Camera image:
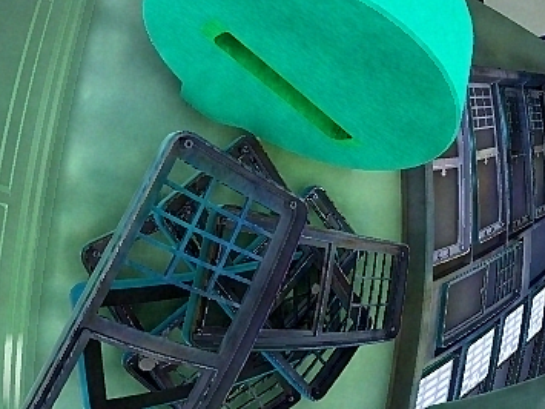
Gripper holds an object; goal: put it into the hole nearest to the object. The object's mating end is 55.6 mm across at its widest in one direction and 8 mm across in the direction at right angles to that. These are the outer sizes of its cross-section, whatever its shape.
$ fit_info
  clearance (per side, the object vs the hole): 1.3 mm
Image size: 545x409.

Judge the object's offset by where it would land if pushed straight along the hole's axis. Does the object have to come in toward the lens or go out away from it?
in

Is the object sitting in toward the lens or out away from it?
out

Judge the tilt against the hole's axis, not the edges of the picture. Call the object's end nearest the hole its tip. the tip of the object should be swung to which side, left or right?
right

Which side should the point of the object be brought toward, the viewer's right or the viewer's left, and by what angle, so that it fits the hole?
The viewer's right, 4.5°

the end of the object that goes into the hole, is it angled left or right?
left
